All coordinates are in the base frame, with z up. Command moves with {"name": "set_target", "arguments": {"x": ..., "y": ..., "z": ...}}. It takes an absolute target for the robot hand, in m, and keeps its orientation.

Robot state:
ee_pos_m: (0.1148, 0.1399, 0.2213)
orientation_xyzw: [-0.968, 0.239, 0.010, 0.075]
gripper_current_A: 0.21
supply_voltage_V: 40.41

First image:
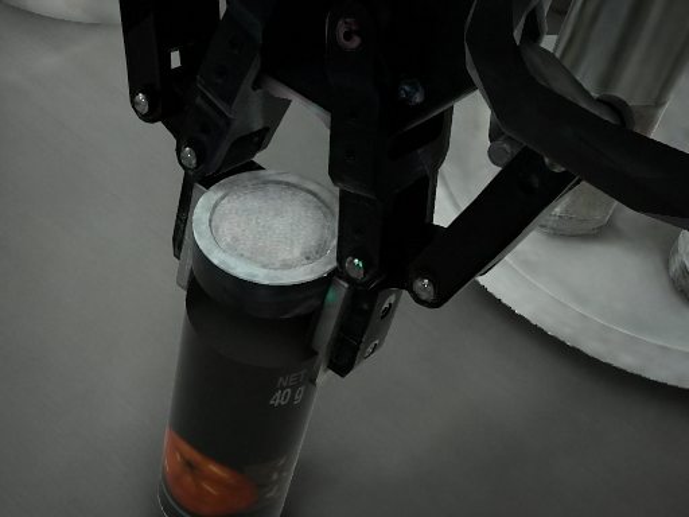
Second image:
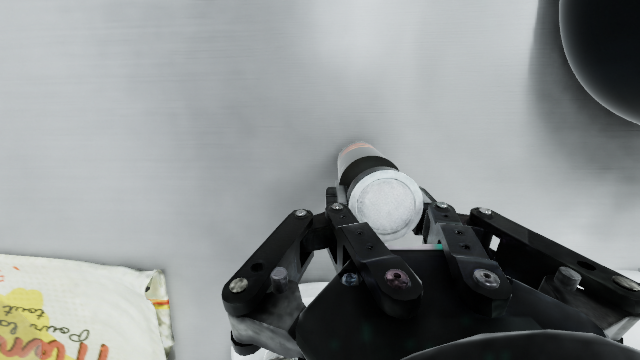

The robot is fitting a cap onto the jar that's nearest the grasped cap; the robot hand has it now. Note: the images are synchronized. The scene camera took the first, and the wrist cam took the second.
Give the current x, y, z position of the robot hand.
(0.1148, 0.1399, 0.2213)

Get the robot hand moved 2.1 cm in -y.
{"name": "set_target", "arguments": {"x": 0.1148, "y": 0.1189, "z": 0.2213}}

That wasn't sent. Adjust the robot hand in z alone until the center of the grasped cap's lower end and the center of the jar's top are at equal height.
{"name": "set_target", "arguments": {"x": 0.1148, "y": 0.1399, "z": 0.2100}}
